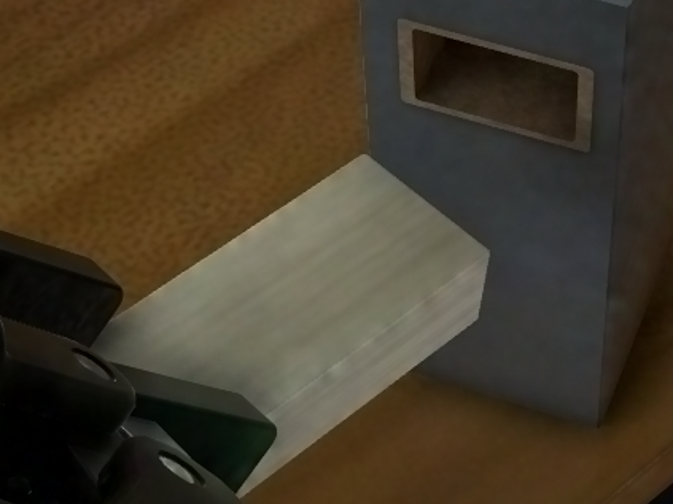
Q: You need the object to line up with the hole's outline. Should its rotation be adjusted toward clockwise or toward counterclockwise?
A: It should be adjusted toward counterclockwise.
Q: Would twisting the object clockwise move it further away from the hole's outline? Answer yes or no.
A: Yes
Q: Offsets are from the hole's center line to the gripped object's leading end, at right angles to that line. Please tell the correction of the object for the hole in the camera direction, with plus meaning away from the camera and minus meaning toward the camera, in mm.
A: -2 mm
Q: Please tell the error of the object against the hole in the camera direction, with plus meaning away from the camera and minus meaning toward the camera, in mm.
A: +2 mm
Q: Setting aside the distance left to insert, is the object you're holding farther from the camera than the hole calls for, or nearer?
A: Farther
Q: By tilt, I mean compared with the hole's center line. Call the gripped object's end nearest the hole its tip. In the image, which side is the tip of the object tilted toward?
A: Right
